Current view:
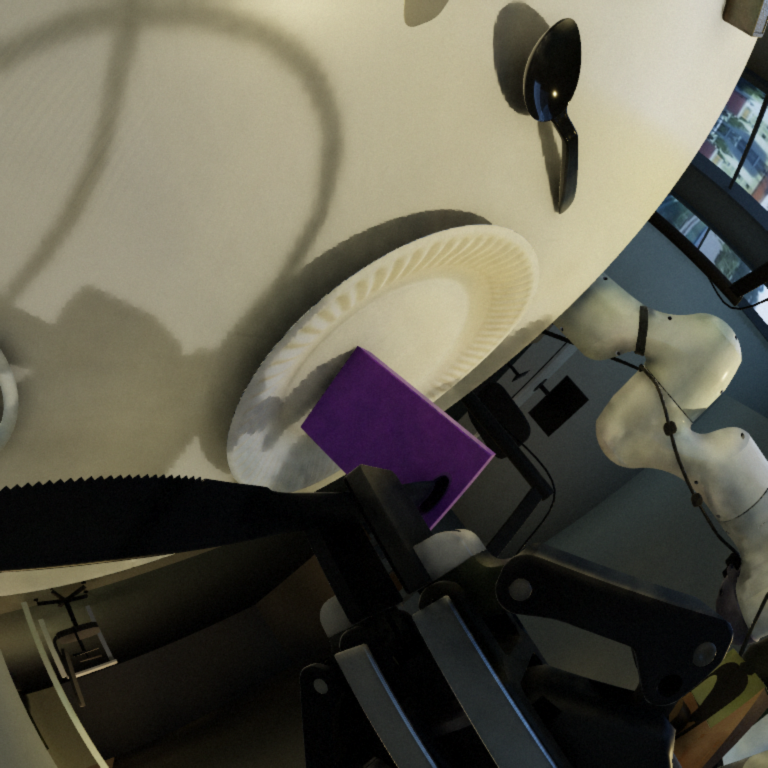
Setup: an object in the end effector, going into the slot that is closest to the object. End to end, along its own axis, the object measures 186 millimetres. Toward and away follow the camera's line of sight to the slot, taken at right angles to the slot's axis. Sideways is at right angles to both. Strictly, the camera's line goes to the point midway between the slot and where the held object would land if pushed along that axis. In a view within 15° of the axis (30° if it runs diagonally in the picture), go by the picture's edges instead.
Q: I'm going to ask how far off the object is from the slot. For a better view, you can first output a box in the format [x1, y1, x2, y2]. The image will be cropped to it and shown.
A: [370, 440, 470, 540]
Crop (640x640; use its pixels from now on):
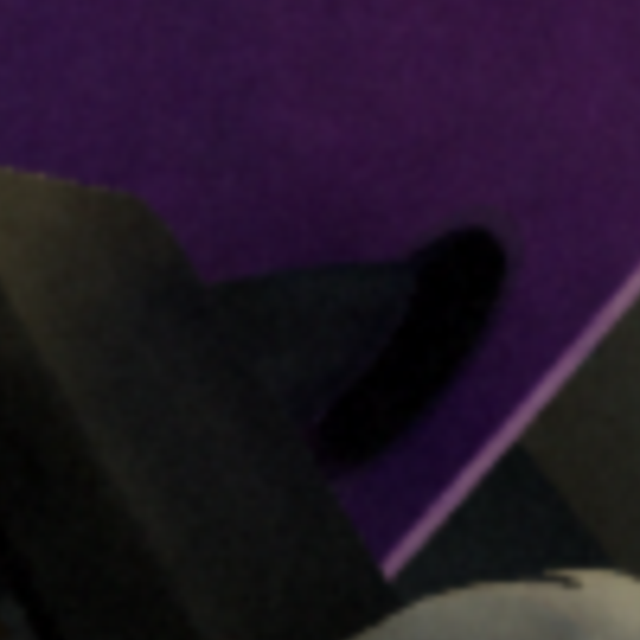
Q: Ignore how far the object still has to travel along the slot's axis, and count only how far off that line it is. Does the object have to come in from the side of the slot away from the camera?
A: Yes
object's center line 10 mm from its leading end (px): (312, 368)
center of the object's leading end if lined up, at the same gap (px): (381, 365)
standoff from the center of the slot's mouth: 1 mm
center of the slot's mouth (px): (385, 363)
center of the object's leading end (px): (356, 359)
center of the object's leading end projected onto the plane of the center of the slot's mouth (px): (360, 358)
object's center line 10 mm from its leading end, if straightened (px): (313, 378)
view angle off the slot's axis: 18.5°
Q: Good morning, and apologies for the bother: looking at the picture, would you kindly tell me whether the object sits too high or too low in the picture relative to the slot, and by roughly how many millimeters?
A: Too high, by 1 mm
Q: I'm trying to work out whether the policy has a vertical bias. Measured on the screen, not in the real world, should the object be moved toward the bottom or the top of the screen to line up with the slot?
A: Bottom
